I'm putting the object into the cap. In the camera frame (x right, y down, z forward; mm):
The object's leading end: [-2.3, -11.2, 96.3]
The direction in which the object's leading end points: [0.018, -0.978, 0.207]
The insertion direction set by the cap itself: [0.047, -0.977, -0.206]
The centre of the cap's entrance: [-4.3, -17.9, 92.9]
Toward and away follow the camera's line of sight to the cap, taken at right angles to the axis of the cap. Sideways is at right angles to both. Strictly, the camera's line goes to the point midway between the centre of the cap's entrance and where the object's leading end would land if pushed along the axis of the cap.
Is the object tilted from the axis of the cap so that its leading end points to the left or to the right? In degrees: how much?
left, 1°
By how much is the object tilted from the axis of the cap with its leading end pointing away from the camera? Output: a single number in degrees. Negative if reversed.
24
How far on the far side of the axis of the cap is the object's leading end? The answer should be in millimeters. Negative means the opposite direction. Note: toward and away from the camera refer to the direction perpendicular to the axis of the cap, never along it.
1.9
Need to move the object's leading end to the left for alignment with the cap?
yes
